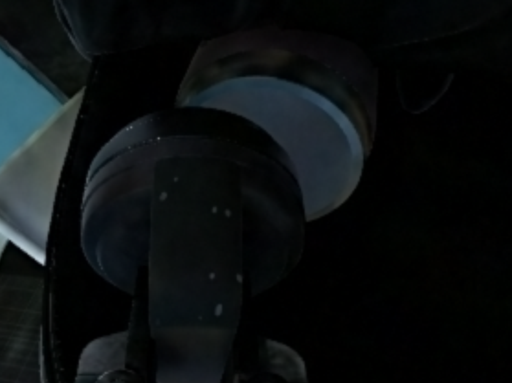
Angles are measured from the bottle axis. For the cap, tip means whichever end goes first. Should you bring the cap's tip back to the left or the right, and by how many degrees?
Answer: The right, 14°
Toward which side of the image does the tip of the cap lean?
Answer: Left
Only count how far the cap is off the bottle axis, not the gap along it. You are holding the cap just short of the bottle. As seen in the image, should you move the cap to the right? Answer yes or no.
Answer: Yes
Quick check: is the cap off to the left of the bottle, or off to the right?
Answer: It's off to the left.
